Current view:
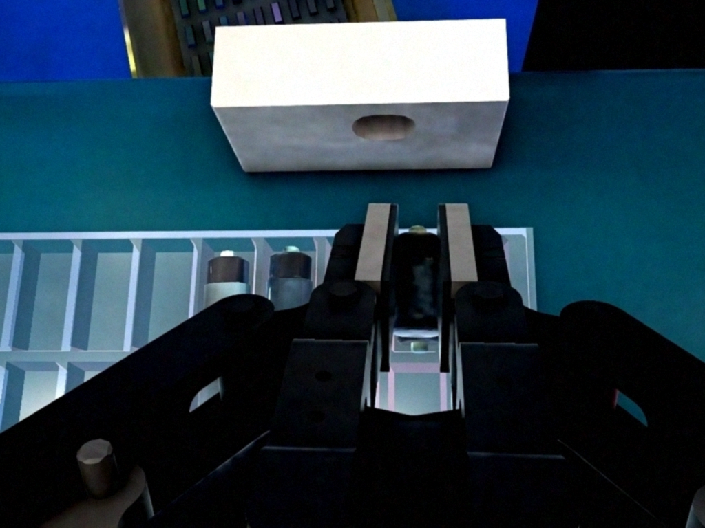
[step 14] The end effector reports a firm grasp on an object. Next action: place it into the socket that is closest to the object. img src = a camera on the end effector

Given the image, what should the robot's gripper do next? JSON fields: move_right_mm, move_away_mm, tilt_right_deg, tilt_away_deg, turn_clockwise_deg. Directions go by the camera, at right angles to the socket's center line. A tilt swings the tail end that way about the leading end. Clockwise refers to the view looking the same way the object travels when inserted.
{"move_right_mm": -8.1, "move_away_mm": -4.0, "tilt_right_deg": 1, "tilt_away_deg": 0, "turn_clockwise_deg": 0}
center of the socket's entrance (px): (384, 127)
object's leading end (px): (417, 227)
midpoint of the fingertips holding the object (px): (417, 254)
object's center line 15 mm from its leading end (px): (417, 286)
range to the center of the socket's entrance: 20.1 cm
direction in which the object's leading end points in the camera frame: [0.03, -0.96, 0.28]
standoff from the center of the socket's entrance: 25.2 mm
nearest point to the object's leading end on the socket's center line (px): (384, 222)
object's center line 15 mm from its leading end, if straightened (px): (418, 286)
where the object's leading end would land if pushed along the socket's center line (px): (416, 134)
